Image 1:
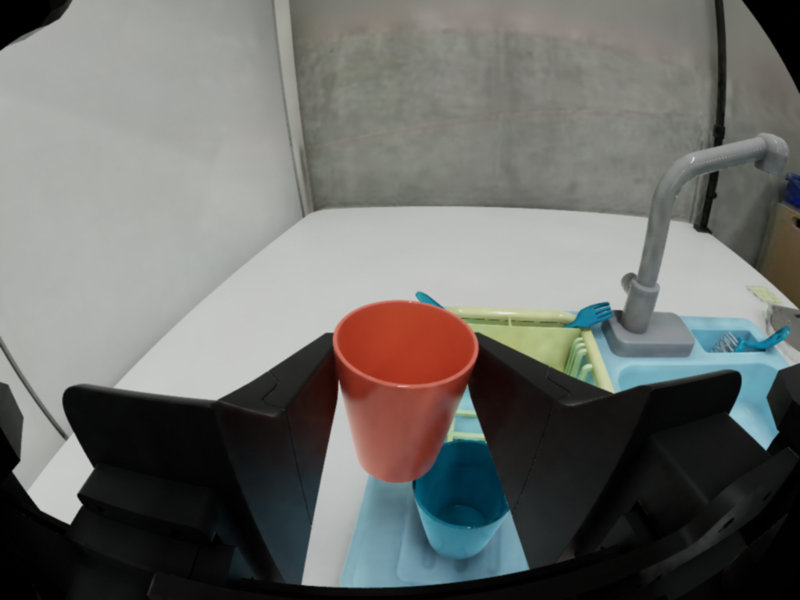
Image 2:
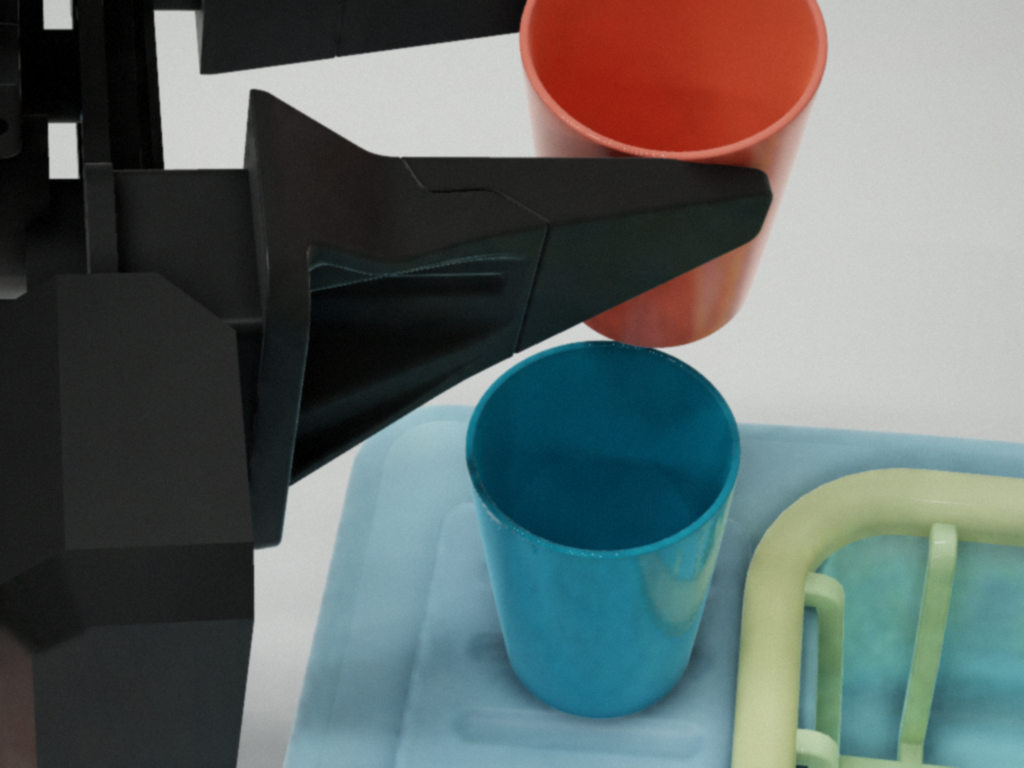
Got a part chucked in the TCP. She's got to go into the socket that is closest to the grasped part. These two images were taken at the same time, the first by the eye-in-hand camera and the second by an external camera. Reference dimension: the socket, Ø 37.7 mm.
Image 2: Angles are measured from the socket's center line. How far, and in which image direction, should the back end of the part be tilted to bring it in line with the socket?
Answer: 2° to the left
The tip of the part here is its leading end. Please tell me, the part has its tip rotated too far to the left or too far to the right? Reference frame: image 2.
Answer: Too far to the left.
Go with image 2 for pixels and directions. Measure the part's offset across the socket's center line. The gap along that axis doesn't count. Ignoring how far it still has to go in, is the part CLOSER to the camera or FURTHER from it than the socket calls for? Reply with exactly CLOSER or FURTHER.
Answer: FURTHER
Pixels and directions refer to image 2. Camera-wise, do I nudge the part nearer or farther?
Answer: nearer
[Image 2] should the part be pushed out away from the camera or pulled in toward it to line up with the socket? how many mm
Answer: pulled in toward the camera, 26.8 mm
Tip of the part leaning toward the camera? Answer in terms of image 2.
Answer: No
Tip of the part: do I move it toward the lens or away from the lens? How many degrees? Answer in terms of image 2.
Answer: Toward the lens, 8°
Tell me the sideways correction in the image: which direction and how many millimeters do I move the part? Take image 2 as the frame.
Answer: Left, 6.8 mm
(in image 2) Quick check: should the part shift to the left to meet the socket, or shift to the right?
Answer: It should shift to the left.
